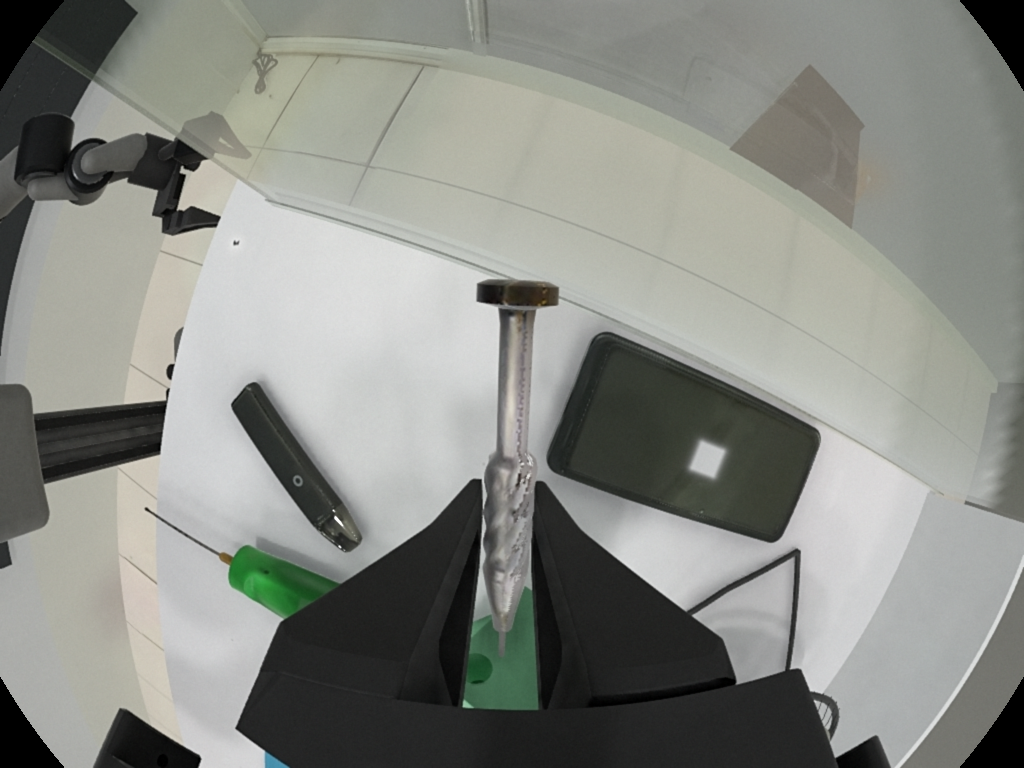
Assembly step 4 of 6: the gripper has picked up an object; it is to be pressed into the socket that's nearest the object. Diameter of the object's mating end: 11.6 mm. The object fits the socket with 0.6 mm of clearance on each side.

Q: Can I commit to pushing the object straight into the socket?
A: Not yet. Tilt the object's back end 2 degrees to the left and 15 degrees nearer to the camera, pivoting on its leading end. Move the object 9.9 mm to the left and 4.6 mm nearer to the camera. Then slide it straight in.
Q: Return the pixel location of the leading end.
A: (501, 654)
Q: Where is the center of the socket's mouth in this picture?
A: (475, 668)
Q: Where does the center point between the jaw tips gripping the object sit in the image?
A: (507, 496)
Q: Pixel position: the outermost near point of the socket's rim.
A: (476, 683)
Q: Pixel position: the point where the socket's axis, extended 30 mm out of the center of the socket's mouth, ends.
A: (470, 639)
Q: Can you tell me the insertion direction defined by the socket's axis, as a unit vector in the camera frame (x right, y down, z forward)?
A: [-0.02, 0.85, 0.52]
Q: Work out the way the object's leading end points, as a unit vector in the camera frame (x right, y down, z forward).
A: [-0.04, 0.96, 0.28]
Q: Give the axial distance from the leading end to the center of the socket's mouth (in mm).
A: 1.1 mm
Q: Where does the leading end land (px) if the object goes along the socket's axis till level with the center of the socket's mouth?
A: (501, 655)
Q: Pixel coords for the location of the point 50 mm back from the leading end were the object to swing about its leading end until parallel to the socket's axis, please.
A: (501, 593)
